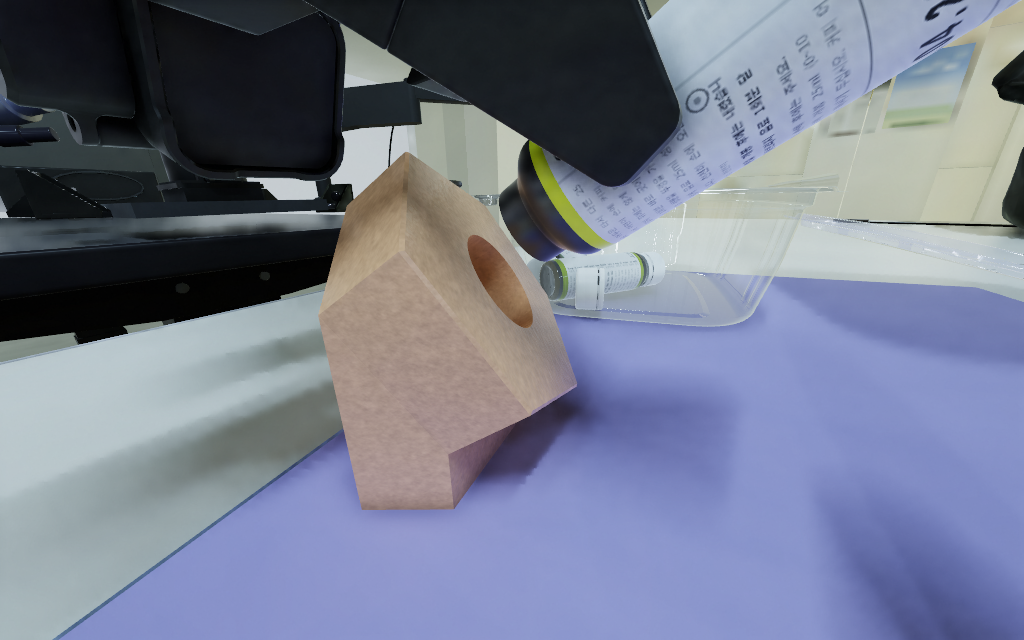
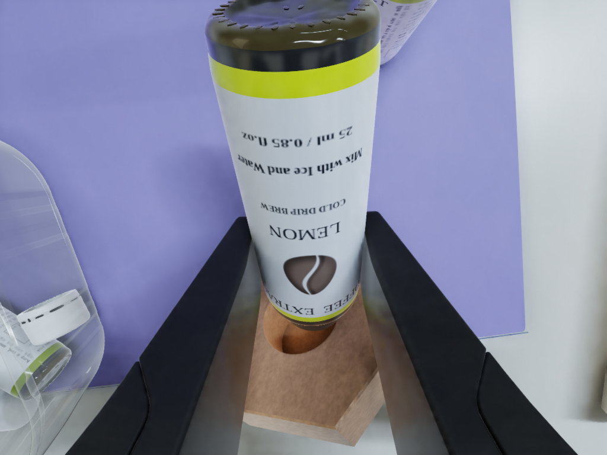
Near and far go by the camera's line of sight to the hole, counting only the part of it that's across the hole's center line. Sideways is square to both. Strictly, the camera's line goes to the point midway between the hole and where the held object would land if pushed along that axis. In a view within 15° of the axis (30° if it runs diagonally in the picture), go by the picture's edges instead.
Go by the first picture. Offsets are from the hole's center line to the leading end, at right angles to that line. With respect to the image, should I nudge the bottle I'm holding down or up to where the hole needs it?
down

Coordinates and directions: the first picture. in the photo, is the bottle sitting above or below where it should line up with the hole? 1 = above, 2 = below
1

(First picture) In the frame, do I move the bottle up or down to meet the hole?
down

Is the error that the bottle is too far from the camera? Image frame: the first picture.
No

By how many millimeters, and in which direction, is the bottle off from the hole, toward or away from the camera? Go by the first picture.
7.9 mm toward the camera

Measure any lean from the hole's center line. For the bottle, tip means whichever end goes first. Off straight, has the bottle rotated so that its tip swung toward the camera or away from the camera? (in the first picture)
Away from the camera

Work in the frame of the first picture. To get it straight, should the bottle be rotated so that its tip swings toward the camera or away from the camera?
Toward the camera

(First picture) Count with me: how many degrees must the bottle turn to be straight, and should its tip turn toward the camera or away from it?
16 degrees, toward the camera.
